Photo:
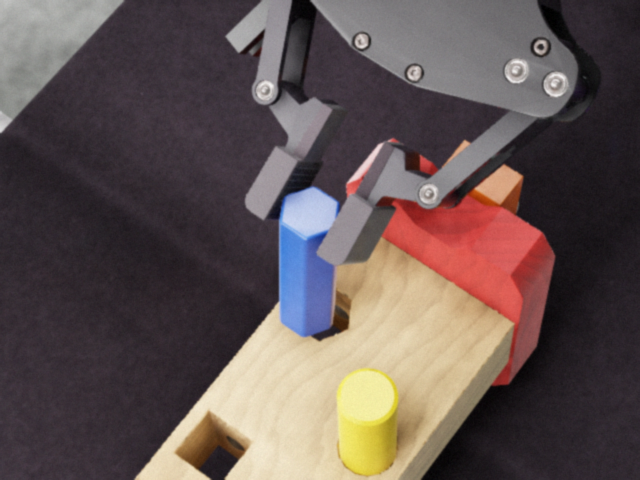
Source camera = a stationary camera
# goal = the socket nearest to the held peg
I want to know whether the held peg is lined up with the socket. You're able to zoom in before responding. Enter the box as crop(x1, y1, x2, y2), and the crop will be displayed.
crop(220, 180, 400, 360)
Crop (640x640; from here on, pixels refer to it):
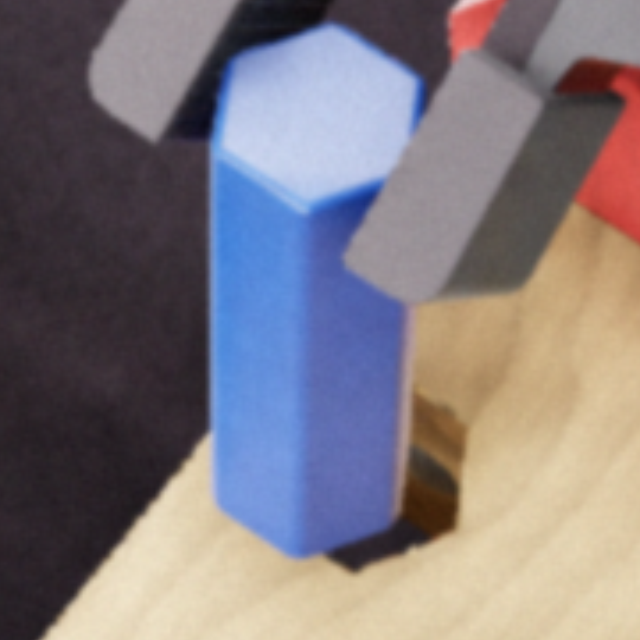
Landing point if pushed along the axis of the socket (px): (311, 483)

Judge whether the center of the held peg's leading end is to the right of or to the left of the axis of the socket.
Left
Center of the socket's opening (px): (364, 466)

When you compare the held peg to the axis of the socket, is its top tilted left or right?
Right

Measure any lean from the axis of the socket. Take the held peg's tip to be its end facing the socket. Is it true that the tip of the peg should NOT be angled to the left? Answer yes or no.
yes
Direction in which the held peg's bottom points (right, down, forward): [-0.02, 0.52, 0.86]

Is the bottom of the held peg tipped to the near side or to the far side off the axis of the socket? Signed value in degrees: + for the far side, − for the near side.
-5

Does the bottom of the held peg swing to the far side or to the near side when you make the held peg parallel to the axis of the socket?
Far side

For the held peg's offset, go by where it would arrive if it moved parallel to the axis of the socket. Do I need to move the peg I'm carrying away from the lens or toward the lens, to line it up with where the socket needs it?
I need to move it away from the lens.

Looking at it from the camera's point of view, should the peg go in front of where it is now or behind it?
behind
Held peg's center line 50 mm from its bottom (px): (318, 141)
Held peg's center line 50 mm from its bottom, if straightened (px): (284, 201)
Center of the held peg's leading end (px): (310, 472)
